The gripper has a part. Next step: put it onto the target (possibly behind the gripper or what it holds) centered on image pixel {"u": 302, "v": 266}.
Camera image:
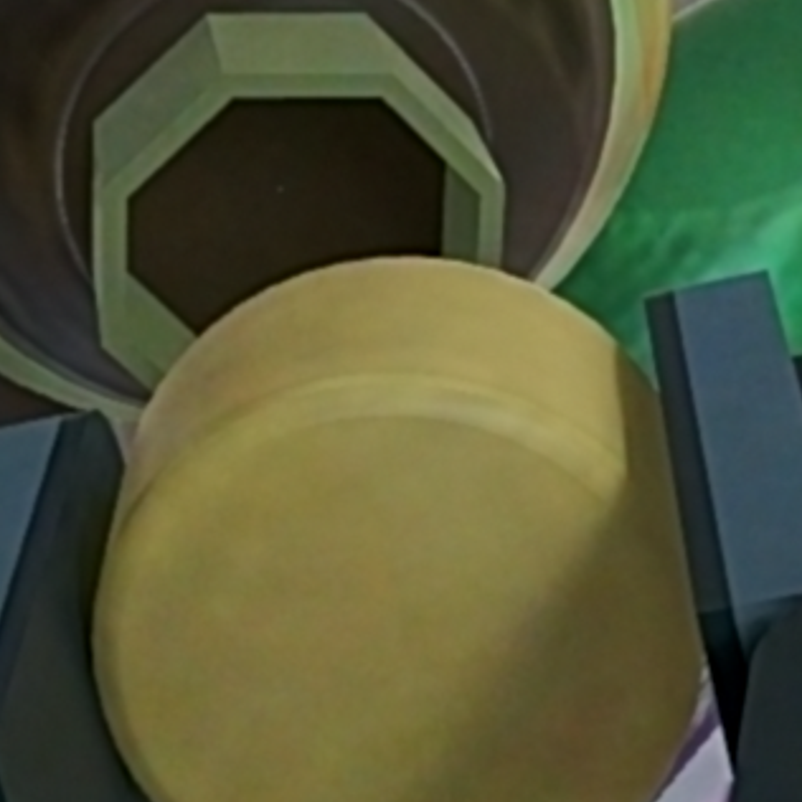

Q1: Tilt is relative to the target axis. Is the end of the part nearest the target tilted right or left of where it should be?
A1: right
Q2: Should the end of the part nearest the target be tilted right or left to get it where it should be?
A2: left
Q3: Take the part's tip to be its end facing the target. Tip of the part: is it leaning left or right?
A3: Right.
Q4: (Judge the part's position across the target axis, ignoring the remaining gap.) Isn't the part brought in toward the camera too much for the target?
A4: No
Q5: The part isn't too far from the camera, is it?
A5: Yes, it is.
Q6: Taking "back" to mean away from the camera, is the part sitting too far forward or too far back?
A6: too far back
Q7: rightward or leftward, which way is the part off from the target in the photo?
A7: rightward
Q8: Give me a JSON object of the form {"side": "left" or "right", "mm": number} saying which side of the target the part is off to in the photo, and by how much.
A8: {"side": "right", "mm": 1.6}
